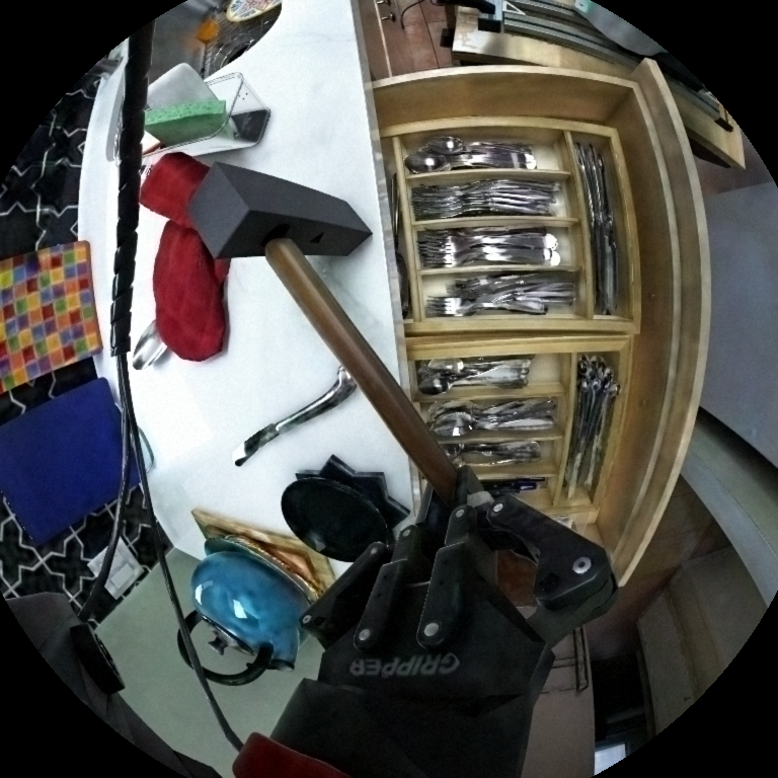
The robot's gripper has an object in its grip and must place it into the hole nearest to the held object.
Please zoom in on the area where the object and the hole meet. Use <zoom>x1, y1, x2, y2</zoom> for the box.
<zoom>240, 200, 370, 330</zoom>
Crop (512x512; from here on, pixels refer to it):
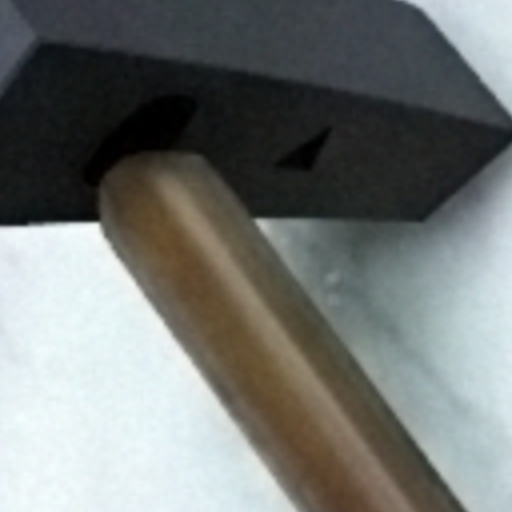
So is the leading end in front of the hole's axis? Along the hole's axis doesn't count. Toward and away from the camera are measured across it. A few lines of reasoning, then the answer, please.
Leading end at (137, 174), hole at (139, 141)
Gap along the axis ≈ 2.6 mm
Pushed straight in, it lands at (127, 161)
Its miss has a component of 8.9 px away from the viewer
Scale that way ≈ 3.4 px/mm
Offset = 8.9 / 3.4 = 2.6 mm
Answer: No
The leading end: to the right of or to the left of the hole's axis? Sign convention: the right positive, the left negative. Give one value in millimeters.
-2.8
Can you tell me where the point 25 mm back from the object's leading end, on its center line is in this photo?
(237, 313)
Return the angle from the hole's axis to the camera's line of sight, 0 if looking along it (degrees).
62
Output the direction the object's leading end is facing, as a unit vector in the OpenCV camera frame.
[-0.58, -0.80, -0.16]
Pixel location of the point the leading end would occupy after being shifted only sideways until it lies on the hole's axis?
(149, 154)
